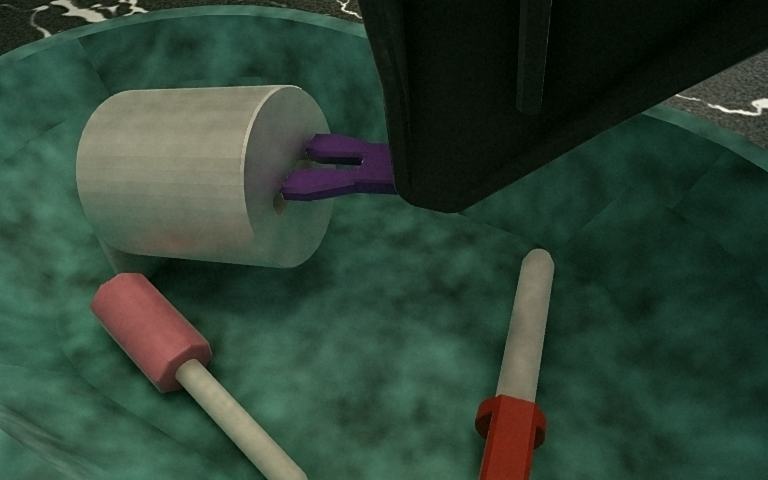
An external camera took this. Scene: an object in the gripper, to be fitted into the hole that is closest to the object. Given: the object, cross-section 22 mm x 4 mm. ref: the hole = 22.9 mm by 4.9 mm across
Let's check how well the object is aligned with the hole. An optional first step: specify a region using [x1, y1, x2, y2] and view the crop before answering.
[230, 110, 420, 300]
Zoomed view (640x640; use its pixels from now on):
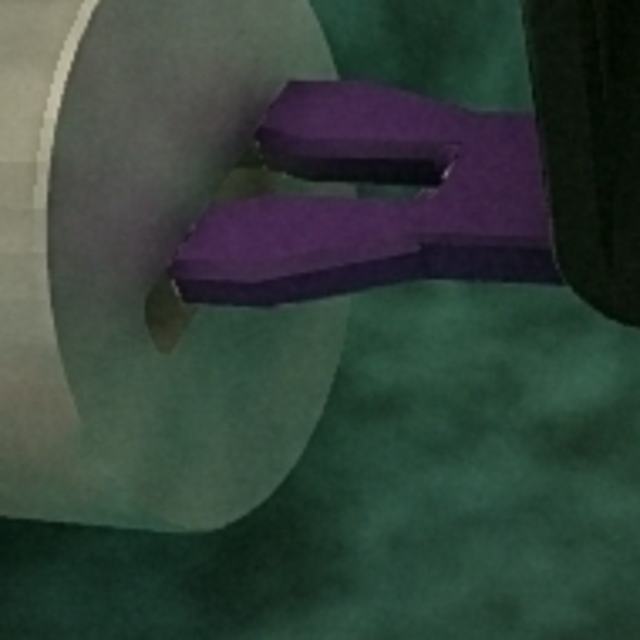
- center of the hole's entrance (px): x=222, y=229
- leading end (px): x=231, y=187
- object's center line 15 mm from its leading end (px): x=428, y=193
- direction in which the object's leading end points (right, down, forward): [-0.93, -0.07, 0.35]
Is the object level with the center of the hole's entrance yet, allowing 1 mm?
yes
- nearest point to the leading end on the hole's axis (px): x=228, y=229
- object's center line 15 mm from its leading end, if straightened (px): x=427, y=192
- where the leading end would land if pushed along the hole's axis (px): x=224, y=187
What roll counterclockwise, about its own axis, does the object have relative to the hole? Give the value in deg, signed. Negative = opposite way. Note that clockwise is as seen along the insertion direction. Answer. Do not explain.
1
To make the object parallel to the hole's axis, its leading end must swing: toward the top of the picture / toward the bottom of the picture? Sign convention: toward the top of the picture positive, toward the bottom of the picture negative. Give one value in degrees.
0
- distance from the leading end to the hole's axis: 2.9 mm
